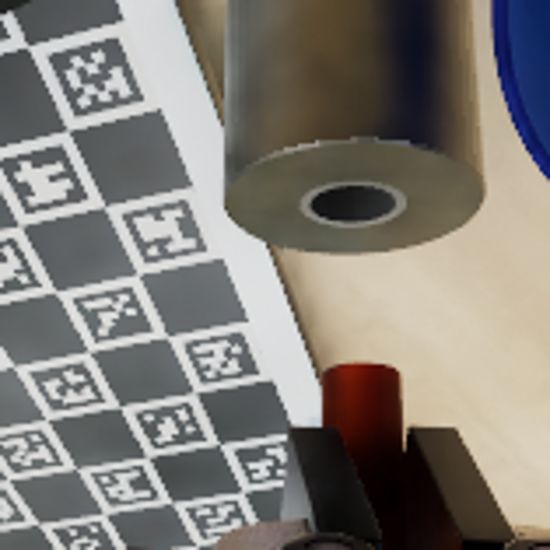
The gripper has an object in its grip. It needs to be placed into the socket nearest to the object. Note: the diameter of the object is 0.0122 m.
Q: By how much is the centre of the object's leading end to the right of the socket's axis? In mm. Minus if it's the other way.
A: +0.5

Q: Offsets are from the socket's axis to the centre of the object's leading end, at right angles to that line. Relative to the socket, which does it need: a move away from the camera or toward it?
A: away

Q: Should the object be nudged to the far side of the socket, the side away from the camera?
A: Yes

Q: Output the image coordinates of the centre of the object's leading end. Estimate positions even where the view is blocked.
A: x=360, y=372

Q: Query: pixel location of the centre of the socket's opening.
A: x=353, y=204

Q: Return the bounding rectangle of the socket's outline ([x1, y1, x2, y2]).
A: [310, 185, 396, 222]

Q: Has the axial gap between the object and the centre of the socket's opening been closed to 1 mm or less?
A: no

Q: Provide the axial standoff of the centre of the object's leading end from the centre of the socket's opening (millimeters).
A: 30.3 mm

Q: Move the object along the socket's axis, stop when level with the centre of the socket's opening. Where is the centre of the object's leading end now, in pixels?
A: x=355, y=191

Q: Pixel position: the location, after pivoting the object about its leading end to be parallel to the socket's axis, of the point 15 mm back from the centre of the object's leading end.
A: x=363, y=470
